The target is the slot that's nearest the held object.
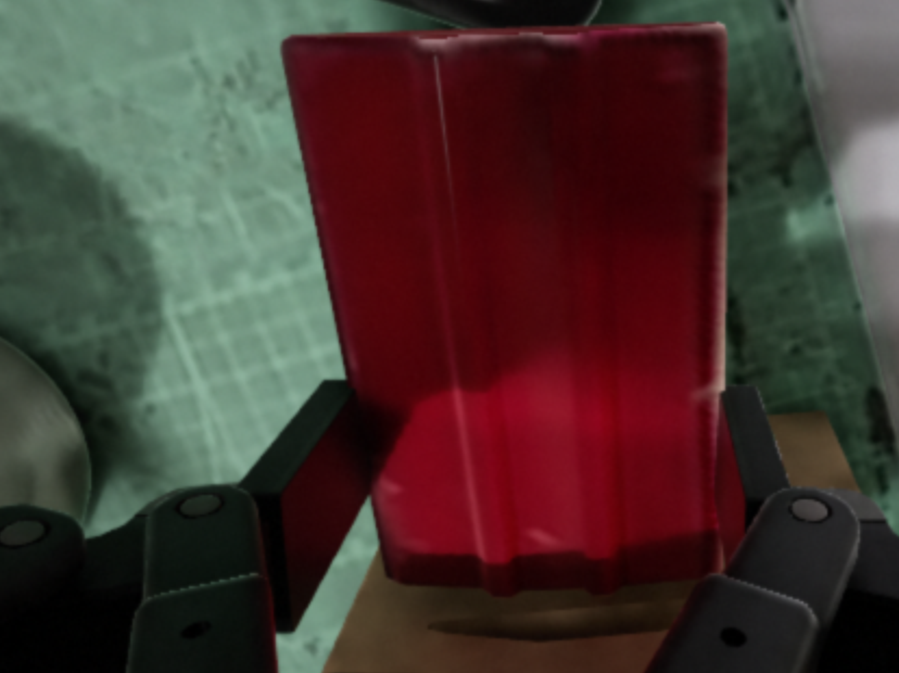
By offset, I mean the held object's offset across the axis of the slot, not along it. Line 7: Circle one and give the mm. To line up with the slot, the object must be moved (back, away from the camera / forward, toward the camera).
Forward, toward the camera, 6.4 mm
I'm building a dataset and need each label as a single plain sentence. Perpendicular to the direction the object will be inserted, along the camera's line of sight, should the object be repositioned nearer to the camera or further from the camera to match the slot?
It should be repositioned nearer to the camera.
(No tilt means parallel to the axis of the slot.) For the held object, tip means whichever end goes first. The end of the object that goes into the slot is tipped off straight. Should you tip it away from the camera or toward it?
toward
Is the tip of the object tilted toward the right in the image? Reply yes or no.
no
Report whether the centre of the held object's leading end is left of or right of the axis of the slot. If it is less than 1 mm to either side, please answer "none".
left
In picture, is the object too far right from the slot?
No
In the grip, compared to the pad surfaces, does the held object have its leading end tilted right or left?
right
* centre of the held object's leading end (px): (553, 587)
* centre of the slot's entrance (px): (601, 621)
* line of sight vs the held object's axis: 42.3°
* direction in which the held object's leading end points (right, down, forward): [0.03, 0.91, 0.41]
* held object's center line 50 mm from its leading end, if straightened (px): (517, 334)
